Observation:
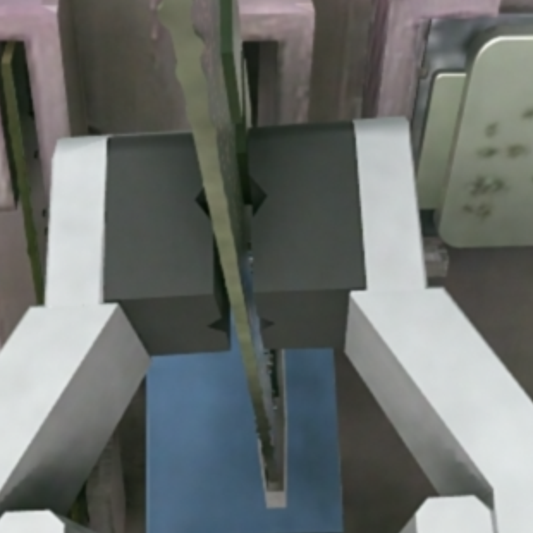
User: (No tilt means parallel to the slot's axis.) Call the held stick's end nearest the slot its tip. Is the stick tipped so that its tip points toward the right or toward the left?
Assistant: Its tip points toward the right.

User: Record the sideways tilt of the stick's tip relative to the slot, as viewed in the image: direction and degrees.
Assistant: Right, 6.7°

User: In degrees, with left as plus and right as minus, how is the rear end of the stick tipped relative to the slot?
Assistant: +6.7°

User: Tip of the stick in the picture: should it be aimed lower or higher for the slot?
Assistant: higher

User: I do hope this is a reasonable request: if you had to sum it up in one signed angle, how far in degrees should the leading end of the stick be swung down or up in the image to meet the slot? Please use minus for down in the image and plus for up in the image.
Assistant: +8.1°

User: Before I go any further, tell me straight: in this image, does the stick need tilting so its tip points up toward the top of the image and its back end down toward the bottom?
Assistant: Yes
